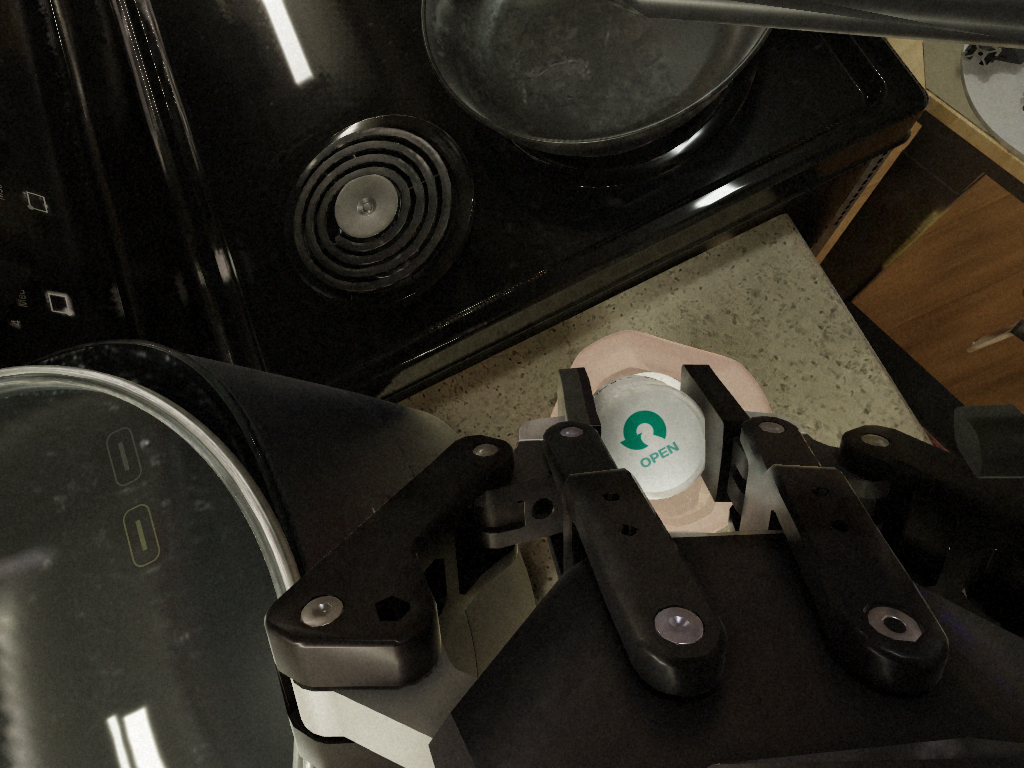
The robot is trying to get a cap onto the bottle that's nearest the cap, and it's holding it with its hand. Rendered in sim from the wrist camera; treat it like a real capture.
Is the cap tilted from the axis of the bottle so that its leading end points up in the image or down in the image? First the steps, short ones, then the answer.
Leading end at (634, 429)
20 mm back along its center line: (648, 443)
If it were straight, that would be at (631, 422)
The difference has a component of 21.5 px down in the image
At about 3.93 px/mm, that's 21.5 / 3.93 = 5.5 mm
Its top leans asin(5.5 / 20) = 16° that way, so its leading end points up in the image
=> Up

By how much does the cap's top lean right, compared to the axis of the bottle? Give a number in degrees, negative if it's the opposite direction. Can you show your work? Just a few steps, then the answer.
Leading end at (634, 429)
20 mm back along its center line: (648, 443)
If it were straight, that would be at (631, 422)
The difference has a component of 15.8 px right
At about 4.02 px/mm, that's 15.8 / 4.02 = 3.9 mm
Its top leans asin(3.9 / 20) = 11° that way, so its leading end points left
=> +11

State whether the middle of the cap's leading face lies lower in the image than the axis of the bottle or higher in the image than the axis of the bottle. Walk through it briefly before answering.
Leading end at (634, 429), bottle at (647, 414)
Gap along the axis ≈ 9.0 mm
Pushed straight on, it lands at (635, 432)
Its miss has a component of 17.5 px down in the image
Scale that way ≈ 3.29 px/mm
Offset = 17.5 / 3.29 = 5.3 mm
=> Lower

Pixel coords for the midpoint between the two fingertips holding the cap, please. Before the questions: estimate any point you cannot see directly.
(630, 398)

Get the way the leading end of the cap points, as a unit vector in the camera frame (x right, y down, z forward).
[0.03, -0.10, 0.99]

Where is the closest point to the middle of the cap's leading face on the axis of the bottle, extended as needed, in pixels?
(647, 410)
